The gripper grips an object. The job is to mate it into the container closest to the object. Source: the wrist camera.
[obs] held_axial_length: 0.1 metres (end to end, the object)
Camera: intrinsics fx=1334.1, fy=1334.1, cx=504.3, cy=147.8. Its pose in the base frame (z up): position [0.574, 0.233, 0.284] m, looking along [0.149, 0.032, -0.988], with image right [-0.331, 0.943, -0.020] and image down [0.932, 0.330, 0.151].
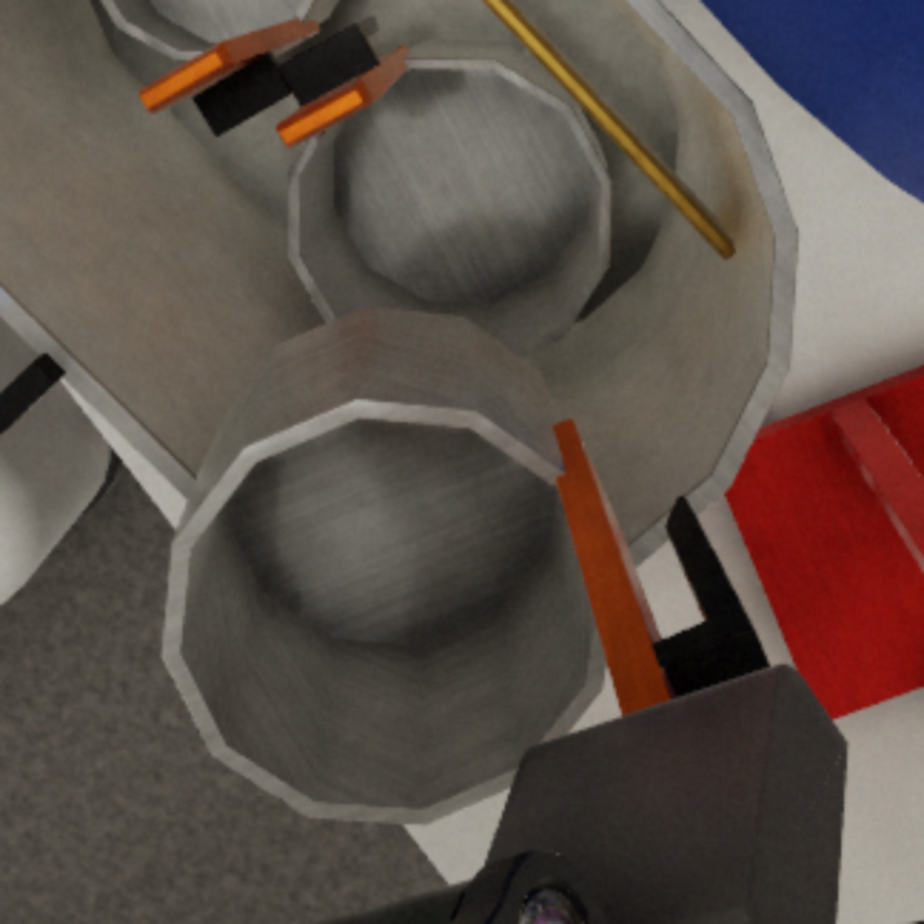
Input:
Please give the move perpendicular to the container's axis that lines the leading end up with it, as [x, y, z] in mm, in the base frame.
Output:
[-19.9, -4.1, 0.0]
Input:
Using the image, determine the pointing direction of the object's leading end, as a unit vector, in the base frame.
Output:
[0.04, -0.08, -1.00]
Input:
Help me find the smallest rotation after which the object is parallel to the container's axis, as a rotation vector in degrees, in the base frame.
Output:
[5, 2, 0]
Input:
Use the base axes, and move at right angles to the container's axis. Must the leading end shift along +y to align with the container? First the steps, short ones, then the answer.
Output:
Move right ≈ 2.8 mm, along [-0.33, 0.94, 0.00]
Move toward the bottom of the picture ≈ -20.2 mm, along [0.94, 0.33, 0.00]
y: 2.8 × 0.94 + -20.2 × 0.33 = -4.0 mm
Final answer: no
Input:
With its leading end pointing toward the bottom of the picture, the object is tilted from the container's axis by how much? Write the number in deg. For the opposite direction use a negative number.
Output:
1
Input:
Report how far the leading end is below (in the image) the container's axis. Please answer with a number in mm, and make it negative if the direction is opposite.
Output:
20.2
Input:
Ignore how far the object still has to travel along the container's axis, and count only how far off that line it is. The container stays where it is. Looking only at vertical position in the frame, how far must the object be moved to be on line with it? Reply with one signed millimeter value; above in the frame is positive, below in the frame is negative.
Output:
+20.2 mm
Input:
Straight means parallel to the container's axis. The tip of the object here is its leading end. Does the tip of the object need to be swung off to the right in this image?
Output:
Yes.
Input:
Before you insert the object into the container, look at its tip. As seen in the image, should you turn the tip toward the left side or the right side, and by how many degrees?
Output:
The right side, 5 degrees
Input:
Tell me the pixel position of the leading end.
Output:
[394, 482]
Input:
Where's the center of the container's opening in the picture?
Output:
[448, 219]
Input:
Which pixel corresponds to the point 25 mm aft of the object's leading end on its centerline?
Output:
[392, 569]
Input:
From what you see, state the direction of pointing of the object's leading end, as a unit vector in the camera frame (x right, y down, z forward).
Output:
[-0.07, -0.14, 0.99]
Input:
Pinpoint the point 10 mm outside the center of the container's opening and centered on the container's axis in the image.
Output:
[444, 231]
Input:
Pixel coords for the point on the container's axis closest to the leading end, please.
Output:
[414, 331]
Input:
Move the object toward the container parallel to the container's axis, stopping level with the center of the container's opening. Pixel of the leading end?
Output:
[433, 328]
